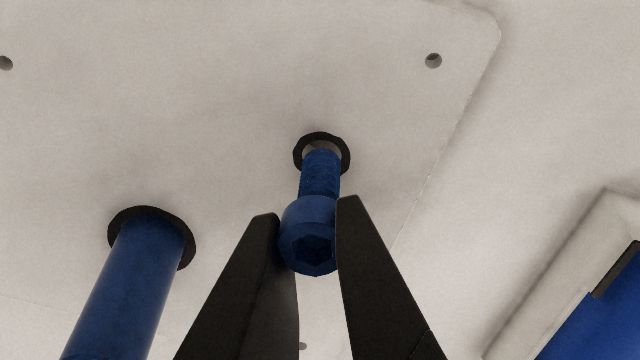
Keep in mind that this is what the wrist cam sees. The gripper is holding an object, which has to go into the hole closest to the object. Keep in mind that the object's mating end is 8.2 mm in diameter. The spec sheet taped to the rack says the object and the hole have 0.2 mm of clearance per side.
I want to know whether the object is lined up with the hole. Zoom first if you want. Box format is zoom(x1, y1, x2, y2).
zoom(230, 80, 410, 260)
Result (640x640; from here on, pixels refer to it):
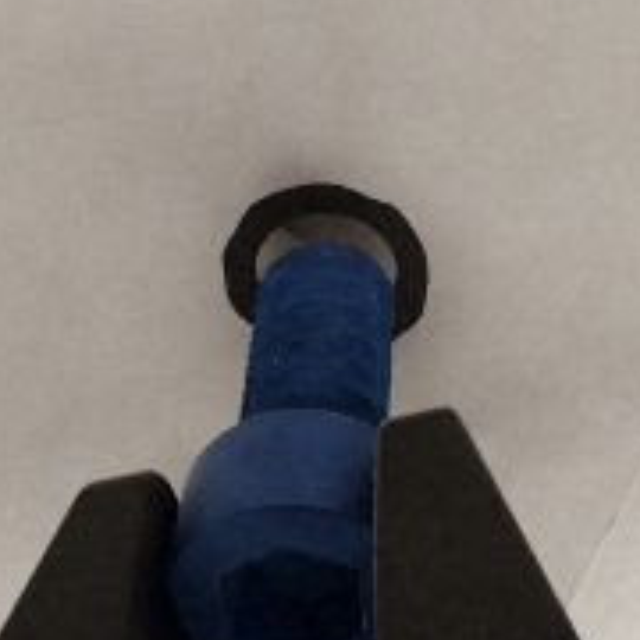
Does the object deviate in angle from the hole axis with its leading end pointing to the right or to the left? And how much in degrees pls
1° right
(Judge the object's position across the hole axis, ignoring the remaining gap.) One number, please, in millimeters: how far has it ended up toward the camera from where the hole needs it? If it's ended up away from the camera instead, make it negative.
+2 mm
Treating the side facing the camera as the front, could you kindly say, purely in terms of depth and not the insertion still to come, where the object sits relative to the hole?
In front of it
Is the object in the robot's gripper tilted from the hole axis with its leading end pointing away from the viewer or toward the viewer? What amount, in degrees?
0°
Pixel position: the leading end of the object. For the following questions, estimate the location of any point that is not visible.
(325, 295)
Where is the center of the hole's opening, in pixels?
(325, 273)
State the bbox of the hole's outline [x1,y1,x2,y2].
[254, 213, 395, 332]
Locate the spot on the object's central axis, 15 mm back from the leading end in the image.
(309, 444)
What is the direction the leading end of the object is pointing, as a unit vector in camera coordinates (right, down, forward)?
[0.06, -0.56, 0.82]
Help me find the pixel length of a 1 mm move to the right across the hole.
16.1
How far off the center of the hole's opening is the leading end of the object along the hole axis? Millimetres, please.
5 mm
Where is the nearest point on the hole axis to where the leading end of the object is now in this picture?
(322, 316)
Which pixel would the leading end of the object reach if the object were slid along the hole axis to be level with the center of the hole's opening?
(329, 253)
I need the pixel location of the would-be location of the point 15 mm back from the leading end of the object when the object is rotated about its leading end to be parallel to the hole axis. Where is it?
(313, 446)
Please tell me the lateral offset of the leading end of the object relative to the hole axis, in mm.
2
